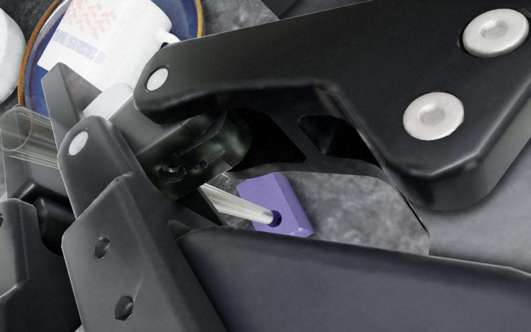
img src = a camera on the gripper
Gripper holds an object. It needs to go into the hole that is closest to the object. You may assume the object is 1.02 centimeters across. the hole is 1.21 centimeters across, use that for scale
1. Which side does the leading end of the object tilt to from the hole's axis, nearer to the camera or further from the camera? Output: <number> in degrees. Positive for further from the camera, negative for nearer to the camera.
6
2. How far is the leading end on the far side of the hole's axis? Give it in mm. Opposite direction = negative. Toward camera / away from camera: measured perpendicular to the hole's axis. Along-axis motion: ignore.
4.9
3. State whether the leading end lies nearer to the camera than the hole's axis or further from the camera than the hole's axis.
Further
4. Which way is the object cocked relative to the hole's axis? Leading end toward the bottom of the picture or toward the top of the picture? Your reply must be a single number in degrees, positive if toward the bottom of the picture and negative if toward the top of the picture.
0
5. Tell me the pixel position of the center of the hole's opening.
(273, 218)
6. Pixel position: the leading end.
(266, 216)
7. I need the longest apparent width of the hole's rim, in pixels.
17
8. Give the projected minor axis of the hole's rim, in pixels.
16
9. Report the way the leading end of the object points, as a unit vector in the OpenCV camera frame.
[0.24, 0.21, 0.95]
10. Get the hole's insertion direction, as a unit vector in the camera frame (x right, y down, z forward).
[0.34, 0.24, 0.91]
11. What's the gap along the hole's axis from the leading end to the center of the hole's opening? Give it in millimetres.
1.4 mm
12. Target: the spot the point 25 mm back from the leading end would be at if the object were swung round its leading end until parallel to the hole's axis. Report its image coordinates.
(253, 212)
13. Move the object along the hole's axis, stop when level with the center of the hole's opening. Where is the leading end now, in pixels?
(267, 217)
